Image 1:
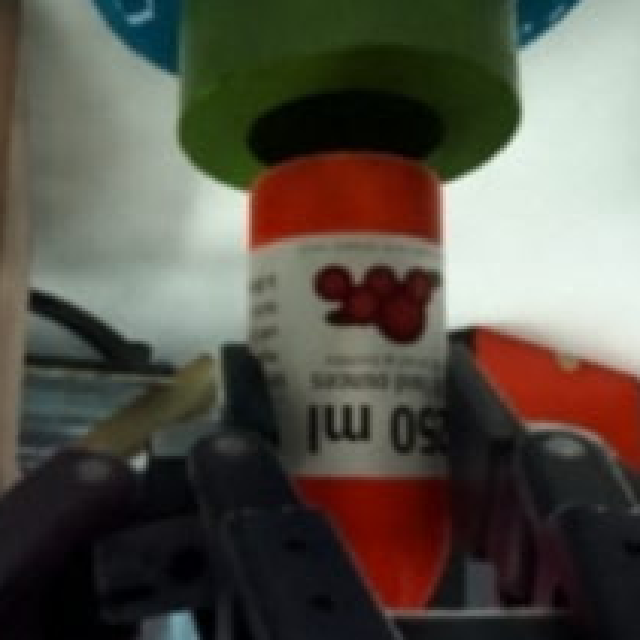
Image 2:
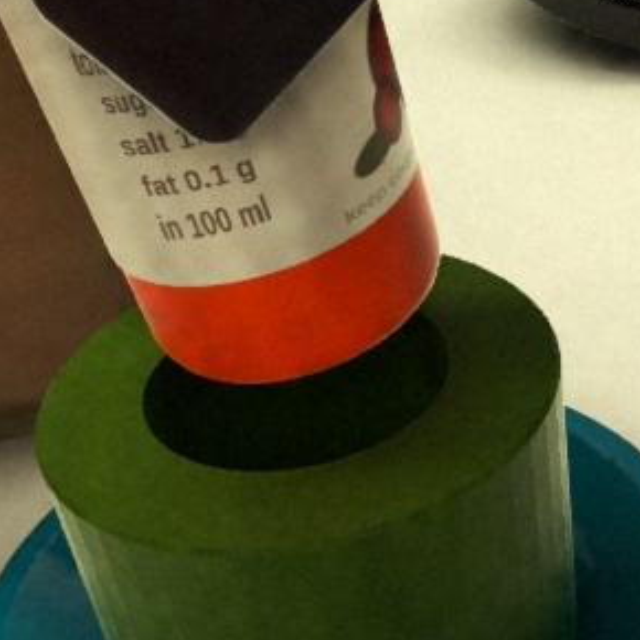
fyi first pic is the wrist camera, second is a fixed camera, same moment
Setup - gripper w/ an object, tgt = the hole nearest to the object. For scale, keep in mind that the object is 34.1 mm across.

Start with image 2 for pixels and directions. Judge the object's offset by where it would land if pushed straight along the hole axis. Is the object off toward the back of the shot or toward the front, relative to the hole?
Toward the back

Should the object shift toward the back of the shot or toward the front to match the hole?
Toward the front

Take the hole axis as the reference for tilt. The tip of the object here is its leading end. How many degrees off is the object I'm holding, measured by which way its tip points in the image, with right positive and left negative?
7°

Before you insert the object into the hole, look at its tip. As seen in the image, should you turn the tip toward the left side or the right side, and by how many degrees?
The left side, 7 degrees

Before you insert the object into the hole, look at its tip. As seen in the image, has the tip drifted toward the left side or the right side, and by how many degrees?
The right side, 7 degrees

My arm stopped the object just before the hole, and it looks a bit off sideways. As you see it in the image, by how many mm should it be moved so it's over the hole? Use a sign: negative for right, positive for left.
+2 mm

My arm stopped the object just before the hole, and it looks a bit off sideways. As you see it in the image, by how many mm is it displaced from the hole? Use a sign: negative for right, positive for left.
-2 mm

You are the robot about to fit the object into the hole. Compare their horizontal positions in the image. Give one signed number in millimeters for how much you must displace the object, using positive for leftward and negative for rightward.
+2 mm
